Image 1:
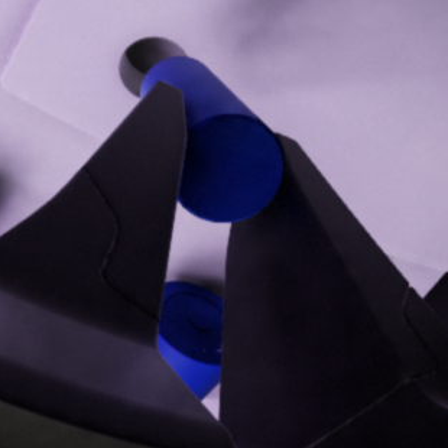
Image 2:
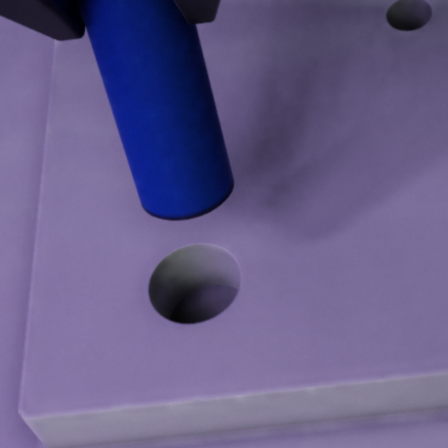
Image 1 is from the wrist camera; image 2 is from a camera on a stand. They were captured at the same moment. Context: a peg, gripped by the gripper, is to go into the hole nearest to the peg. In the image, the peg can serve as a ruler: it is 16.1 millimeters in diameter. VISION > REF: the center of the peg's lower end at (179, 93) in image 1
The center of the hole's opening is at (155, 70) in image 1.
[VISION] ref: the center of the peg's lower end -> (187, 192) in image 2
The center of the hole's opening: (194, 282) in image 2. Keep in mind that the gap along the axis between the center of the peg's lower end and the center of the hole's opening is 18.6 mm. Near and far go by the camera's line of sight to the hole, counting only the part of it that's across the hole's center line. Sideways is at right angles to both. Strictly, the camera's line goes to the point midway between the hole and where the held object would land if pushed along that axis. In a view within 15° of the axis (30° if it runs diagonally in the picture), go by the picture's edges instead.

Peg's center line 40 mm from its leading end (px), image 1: (215, 151)
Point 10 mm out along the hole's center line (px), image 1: (153, 89)
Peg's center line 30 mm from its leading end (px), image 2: (143, 34)
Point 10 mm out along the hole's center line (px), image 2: (180, 251)
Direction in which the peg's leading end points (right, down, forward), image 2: [0.16, 0.74, 0.66]
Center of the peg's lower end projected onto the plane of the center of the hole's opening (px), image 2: (212, 254)
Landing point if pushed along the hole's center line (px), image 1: (179, 57)
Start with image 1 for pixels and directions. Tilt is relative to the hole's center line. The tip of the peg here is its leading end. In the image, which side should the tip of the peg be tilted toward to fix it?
Right
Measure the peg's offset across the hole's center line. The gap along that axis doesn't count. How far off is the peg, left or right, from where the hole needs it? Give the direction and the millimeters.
5.4 mm right
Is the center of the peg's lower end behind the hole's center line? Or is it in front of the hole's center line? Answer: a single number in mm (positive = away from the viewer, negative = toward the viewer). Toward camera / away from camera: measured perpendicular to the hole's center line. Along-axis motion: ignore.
-3.7
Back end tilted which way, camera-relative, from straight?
Toward the camera.
